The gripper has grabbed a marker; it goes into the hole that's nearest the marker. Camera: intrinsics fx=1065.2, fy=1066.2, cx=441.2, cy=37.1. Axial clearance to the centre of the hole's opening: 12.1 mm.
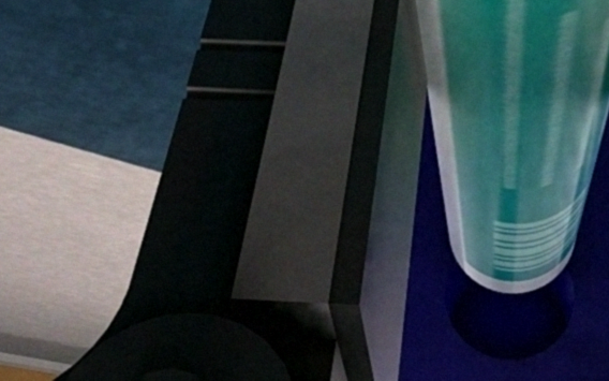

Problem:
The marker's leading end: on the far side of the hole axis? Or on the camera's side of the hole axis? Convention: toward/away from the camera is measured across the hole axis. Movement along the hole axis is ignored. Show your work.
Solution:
Leading end at (511, 231), hole at (509, 293)
Gap along the axis ≈ 12.1 mm
Pushed straight in, it lands at (511, 260)
Its miss has a component of 33.5 px away from the camera
Scale that way ≈ 6.78 px/mm
Offset = 33.5 / 6.78 = 4.9 mm
Final answer: Far side
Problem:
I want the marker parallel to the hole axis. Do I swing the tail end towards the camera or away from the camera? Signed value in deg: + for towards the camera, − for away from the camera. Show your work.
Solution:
If it were straight, the marker would be seen about 20° from end-on
It's seen about 15° from end-on
Its tail end leans 20 - 15 = 5° towards the camera, so its leading end points away from the camera
Final answer: -5
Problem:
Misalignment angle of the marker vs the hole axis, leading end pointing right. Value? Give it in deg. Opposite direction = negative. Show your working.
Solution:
Leading end at (511, 231)
50 mm back along its center line: (519, 89)
If it were straight, that would be at (515, 47)
The difference has a component of 4.6 px right
At about 10.66 px/mm, that's 4.6 / 10.66 = 0.4 mm
Its tail end leans asin(0.4 / 50) = 0° that way
Final answer: 0
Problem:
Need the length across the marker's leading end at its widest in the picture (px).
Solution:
126 px
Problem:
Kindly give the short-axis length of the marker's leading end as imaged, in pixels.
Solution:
122 px
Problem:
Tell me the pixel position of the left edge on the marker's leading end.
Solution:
(449, 229)
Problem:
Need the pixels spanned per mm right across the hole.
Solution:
7.0
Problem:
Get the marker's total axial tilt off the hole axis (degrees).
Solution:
5°
